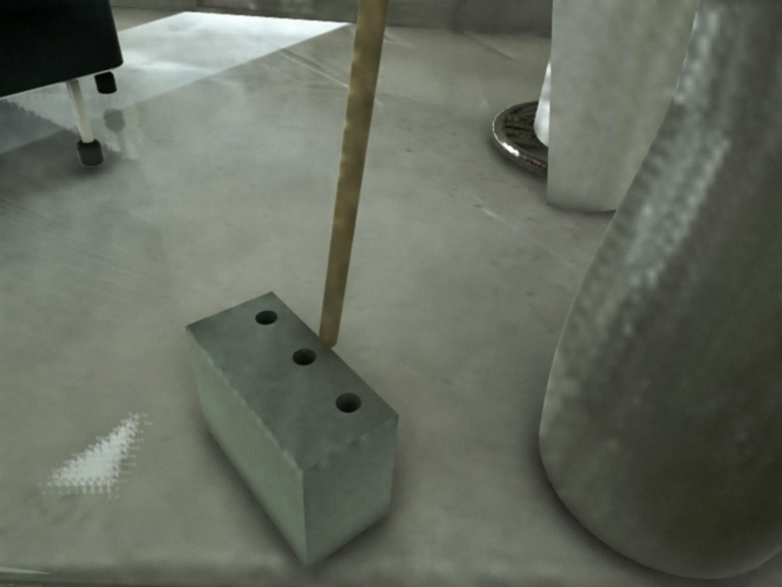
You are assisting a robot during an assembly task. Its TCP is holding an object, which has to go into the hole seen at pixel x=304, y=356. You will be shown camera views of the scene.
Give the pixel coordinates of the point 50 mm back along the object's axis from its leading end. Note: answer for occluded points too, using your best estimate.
(348, 194)

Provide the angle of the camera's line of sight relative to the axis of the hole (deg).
45.9°

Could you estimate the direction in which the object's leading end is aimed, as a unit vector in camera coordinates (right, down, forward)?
[-0.17, 0.78, 0.60]

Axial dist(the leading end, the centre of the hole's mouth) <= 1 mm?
yes

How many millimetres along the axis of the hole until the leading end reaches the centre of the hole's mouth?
0.6 mm

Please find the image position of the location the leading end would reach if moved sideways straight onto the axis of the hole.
(304, 355)

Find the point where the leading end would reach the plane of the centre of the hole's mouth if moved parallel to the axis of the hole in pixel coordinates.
(327, 345)

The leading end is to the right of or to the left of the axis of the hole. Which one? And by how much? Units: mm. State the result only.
right, 6.8 mm

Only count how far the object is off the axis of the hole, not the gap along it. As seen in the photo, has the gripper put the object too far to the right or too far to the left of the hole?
It has put it too far to the right.

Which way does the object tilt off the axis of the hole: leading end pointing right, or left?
left

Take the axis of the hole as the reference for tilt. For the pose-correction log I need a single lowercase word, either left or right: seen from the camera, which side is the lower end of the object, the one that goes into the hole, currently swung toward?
left

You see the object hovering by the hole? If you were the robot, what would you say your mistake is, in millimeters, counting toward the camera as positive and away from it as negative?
-4.7 mm
